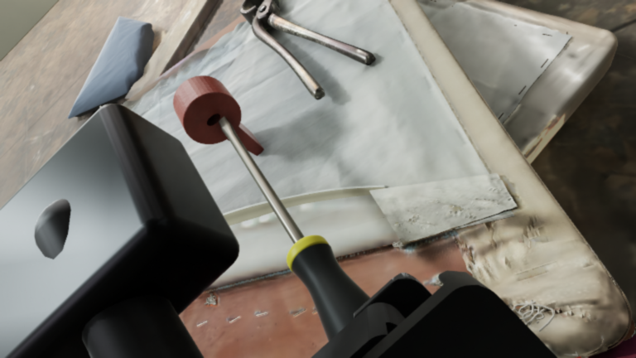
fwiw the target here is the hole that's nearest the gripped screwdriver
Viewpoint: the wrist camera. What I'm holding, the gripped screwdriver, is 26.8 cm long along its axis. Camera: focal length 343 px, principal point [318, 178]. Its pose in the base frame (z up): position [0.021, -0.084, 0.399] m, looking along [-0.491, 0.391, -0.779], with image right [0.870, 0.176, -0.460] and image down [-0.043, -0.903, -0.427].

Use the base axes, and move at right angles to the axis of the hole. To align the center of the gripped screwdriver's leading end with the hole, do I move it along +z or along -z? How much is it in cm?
+z, 0.3 cm
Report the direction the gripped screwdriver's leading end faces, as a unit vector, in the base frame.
[-0.71, 0.70, -0.02]
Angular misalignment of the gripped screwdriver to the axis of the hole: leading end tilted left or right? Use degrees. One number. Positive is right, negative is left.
1
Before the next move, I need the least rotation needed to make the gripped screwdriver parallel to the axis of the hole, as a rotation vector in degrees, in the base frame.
[1, 1, 1]
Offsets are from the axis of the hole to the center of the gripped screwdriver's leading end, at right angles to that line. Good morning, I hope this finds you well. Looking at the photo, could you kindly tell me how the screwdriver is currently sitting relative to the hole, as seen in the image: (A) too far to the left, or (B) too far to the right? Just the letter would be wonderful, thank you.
B
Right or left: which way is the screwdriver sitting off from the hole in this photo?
right
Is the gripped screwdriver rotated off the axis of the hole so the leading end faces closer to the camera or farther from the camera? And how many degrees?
farther, 1 degree
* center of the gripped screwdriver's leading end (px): [221, 119]
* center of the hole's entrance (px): [213, 119]
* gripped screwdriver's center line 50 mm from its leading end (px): [242, 151]
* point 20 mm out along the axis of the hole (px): [221, 131]
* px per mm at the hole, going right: 1.2
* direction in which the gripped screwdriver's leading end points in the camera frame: [-0.49, -0.60, 0.64]
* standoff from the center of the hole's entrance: 0.3 cm
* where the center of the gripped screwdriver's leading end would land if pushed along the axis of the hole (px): [220, 117]
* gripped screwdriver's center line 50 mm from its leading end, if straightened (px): [243, 151]
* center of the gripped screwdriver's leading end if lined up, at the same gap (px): [214, 121]
